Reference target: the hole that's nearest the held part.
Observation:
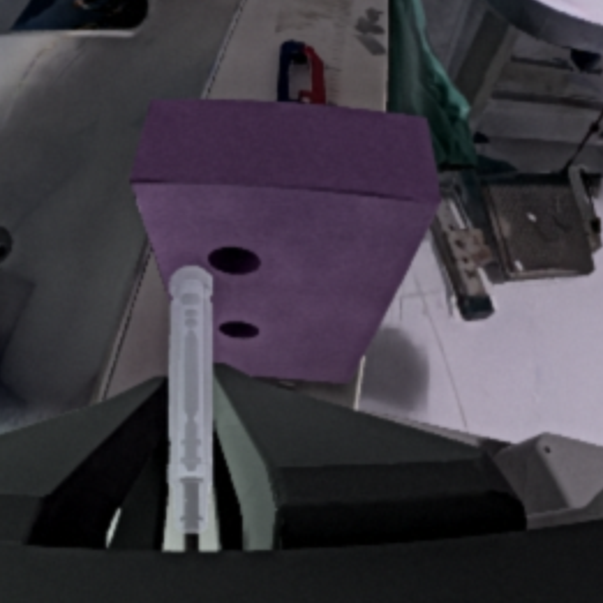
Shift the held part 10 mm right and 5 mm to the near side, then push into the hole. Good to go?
No. Tilt the held part's back end 7° left, pivoting on its leading end. Then make that move, and guide it straight in.
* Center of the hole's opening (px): (234, 261)
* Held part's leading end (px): (191, 273)
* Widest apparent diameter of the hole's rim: 53 px
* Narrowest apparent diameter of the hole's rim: 27 px
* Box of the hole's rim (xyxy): [207, 246, 260, 274]
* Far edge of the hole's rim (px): (231, 274)
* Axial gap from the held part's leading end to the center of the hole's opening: 2 mm
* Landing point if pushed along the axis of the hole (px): (192, 267)
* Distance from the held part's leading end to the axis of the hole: 11 mm
